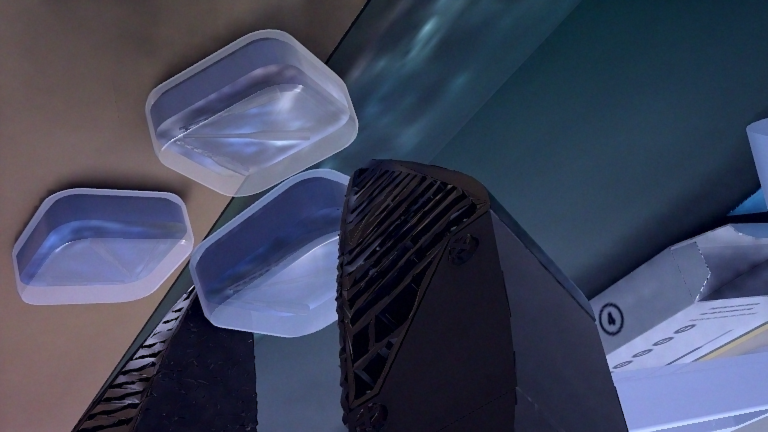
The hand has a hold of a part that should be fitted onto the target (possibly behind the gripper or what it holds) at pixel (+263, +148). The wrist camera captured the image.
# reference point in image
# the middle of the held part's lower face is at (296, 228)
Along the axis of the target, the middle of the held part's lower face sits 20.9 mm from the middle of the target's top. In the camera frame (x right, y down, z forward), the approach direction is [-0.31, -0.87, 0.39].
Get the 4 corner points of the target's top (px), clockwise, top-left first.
(144, 160), (291, 77), (370, 138), (241, 206)

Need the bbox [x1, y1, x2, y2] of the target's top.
[144, 77, 370, 206]

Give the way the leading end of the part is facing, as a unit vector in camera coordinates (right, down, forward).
[-0.37, -0.82, 0.43]

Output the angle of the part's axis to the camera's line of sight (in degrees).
63

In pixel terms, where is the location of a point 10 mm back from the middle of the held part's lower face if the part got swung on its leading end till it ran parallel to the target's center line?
(309, 273)

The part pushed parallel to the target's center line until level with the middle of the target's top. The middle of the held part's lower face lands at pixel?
(268, 139)

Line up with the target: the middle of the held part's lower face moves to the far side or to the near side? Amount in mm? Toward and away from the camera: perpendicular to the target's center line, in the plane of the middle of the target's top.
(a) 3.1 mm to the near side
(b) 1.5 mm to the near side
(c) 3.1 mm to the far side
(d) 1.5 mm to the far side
c

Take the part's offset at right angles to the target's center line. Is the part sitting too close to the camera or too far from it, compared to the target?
Too close

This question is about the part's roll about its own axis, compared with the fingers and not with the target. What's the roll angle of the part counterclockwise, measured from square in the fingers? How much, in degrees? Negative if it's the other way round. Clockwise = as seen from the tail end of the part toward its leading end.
0

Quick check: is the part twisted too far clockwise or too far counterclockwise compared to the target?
counterclockwise

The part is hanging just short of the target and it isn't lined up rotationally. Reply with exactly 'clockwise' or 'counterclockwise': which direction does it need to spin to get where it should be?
clockwise

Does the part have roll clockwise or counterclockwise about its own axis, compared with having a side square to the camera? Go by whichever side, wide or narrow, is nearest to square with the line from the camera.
counterclockwise

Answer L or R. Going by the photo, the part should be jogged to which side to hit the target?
L

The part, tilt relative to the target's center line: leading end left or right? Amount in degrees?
4 degrees left

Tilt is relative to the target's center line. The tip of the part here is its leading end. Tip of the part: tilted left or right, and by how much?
Left by 4°

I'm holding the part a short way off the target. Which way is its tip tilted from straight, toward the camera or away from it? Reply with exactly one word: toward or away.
away

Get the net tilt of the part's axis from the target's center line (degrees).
5
